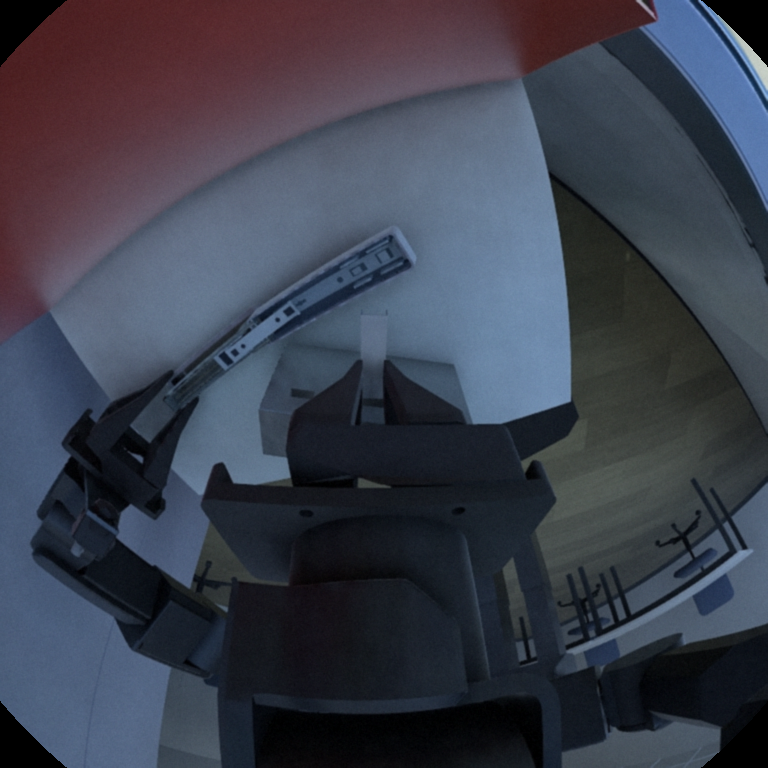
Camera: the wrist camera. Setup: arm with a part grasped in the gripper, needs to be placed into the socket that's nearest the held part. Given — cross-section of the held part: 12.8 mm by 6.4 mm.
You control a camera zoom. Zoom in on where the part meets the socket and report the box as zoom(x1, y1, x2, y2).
zoom(300, 300, 430, 430)
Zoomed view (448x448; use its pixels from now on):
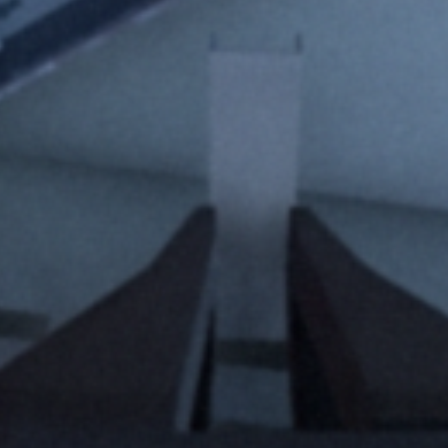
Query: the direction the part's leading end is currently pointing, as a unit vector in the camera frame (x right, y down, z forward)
[-0.04, 0.80, 0.59]
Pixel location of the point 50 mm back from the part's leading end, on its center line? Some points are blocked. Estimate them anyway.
(255, 49)
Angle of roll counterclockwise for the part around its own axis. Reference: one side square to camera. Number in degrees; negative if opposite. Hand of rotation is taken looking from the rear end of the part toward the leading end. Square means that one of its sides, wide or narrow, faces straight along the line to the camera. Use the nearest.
0.3
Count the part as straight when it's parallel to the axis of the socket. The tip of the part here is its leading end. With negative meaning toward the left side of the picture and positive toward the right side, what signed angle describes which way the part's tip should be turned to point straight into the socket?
-7.3°
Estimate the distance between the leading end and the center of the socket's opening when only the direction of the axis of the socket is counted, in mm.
3.9 mm
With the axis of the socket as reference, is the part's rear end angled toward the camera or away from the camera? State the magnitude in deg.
toward, 1.0°
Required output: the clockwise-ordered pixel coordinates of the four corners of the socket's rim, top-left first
(206, 333), (288, 343), (289, 371), (204, 362)
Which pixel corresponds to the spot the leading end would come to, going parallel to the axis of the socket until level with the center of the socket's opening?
(246, 345)
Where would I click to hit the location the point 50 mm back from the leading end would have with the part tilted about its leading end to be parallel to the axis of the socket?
(300, 52)
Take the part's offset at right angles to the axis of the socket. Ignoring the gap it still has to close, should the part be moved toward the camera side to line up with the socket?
Yes
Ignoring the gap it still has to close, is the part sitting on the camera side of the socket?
No
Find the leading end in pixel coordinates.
(249, 327)
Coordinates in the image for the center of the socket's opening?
(247, 352)
